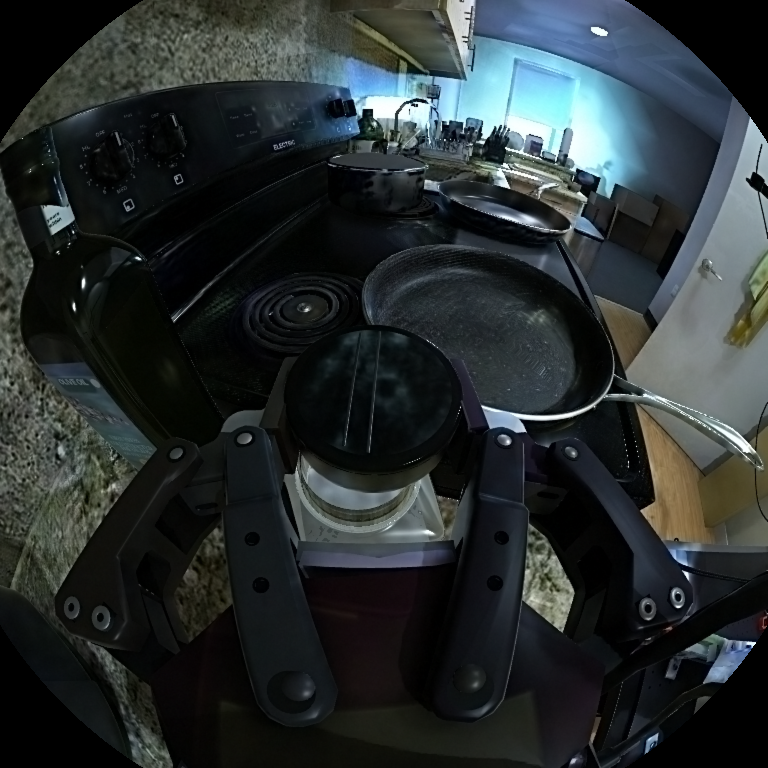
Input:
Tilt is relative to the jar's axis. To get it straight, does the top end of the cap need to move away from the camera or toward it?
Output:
Away
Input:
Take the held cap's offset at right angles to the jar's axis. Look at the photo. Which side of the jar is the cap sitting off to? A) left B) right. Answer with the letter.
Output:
B
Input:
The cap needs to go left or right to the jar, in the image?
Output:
Left
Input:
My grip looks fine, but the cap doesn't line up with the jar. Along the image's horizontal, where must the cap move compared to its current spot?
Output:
To the left of it.
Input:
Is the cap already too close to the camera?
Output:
No
